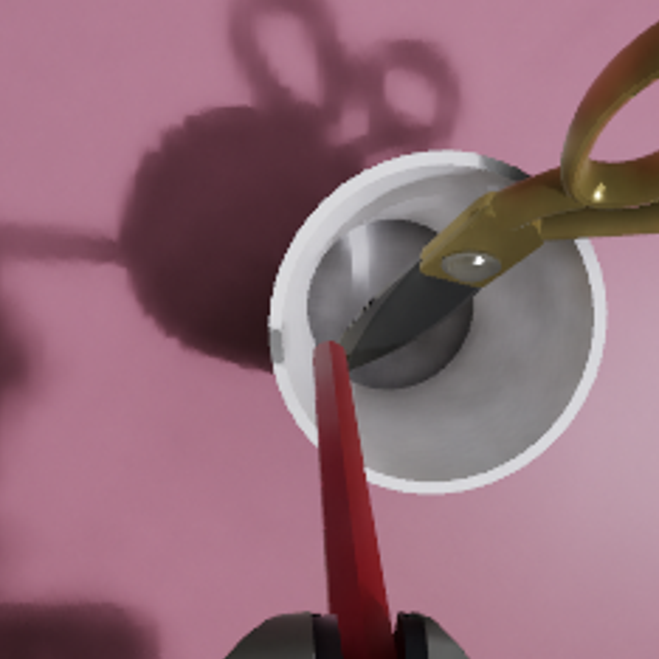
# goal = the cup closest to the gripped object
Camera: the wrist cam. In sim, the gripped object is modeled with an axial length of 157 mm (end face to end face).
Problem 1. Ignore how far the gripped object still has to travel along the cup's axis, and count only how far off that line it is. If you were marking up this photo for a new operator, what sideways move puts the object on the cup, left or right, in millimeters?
Right, 27.0 mm
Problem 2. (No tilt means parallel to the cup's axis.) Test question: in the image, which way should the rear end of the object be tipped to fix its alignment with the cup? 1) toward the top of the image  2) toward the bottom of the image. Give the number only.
1
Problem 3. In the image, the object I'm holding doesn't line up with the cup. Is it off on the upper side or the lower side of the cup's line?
lower
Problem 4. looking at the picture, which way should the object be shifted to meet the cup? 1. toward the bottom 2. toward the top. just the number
2
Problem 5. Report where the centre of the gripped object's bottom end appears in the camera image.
[328, 357]
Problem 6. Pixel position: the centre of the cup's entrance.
[437, 329]
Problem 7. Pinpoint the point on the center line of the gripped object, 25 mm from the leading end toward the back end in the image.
[332, 389]
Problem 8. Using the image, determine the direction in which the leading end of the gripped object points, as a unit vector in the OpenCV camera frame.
[0.01, -0.43, 0.90]
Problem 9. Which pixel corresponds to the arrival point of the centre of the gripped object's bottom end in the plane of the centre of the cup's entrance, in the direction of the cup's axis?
[327, 353]
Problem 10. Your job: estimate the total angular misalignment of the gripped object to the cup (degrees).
9.5
